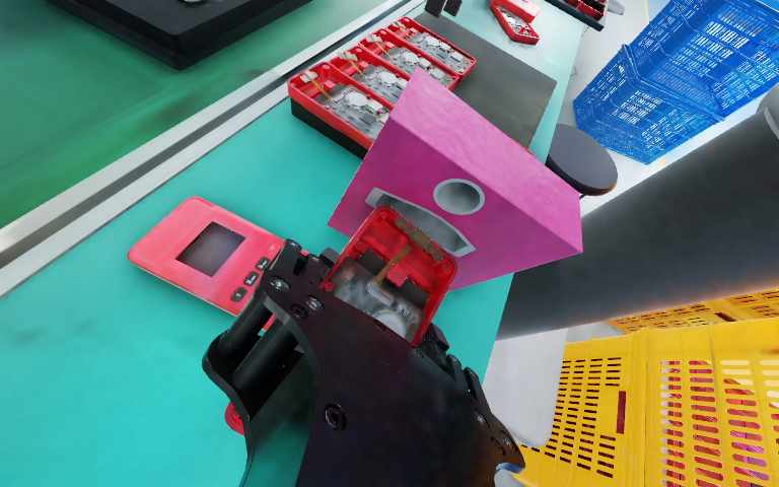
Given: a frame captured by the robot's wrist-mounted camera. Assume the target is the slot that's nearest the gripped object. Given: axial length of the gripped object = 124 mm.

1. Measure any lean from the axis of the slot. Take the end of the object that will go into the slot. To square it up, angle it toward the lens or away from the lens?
Away from the lens
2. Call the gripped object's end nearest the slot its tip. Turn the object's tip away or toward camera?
away
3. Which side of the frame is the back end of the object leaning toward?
Left
